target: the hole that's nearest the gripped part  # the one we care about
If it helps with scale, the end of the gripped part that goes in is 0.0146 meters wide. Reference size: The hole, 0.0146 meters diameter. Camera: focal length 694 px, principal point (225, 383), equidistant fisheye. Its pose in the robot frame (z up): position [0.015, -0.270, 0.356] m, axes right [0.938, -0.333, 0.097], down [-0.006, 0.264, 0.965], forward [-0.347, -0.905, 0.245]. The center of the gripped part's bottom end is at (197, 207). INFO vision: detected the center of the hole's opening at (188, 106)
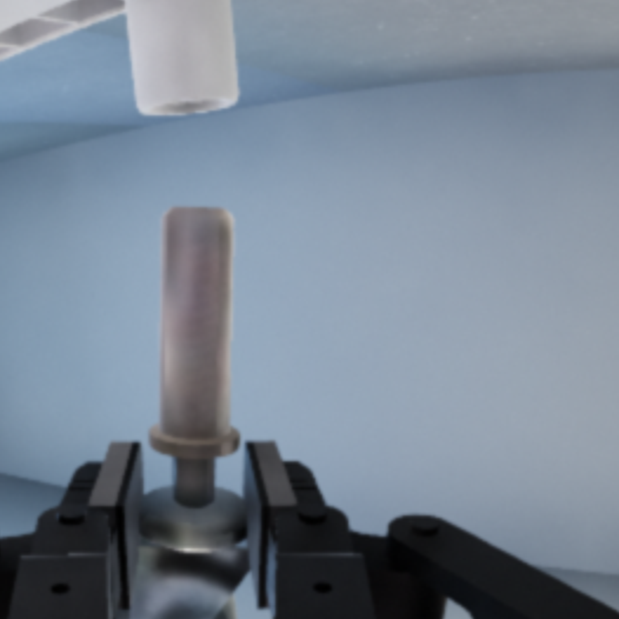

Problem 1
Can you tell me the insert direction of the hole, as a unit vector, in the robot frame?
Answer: [0.00, 0.00, -1.00]
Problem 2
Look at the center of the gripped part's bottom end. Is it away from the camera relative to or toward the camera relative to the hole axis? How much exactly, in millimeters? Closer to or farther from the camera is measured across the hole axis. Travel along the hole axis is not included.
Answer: Unclear from this view: somewhere between 0.0 mm and 14.0 mm away. I'd look again from closer, or from another side.
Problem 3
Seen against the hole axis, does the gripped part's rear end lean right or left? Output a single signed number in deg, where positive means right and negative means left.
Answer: -7.8
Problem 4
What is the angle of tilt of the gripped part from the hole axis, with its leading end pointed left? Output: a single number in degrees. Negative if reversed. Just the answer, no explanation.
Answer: -7.8
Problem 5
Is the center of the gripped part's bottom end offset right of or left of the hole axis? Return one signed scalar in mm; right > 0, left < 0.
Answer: -0.1
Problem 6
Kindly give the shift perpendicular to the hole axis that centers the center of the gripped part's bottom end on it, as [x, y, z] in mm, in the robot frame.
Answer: [0.9, 2.0, 0.0]
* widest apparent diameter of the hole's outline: 78 px
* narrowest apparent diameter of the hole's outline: 12 px
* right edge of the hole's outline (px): (227, 103)
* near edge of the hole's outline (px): (187, 100)
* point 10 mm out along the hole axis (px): (193, 156)
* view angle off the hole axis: 81.1 deg
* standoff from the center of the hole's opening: 20.4 mm
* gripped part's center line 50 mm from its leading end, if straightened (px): (222, 444)
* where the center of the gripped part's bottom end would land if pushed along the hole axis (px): (187, 108)
